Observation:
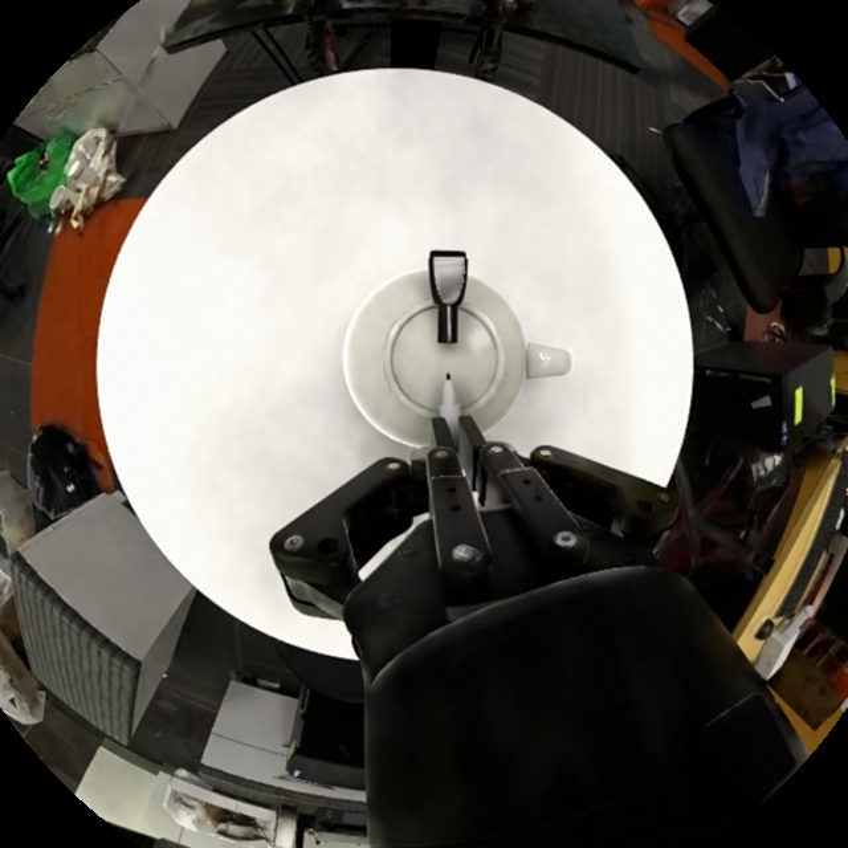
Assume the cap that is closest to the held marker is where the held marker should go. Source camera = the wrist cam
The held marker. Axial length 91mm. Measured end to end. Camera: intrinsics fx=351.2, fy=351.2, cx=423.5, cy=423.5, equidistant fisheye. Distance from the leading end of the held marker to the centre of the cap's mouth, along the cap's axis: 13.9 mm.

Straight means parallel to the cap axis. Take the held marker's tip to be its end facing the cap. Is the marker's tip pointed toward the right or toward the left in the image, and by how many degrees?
Toward the left, 4°
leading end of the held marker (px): (447, 371)
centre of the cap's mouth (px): (447, 343)
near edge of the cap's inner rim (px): (447, 343)
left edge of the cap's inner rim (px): (440, 343)
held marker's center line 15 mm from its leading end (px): (449, 402)
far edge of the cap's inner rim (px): (447, 343)
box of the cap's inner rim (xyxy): [440, 343, 455, 343]
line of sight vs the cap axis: 88°
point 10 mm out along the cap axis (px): (447, 363)
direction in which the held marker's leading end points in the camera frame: [-0.06, -0.99, -0.14]
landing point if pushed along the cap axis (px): (448, 343)
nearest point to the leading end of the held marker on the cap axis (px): (447, 371)
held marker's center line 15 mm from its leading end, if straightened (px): (447, 402)
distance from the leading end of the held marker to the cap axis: 3.0 mm
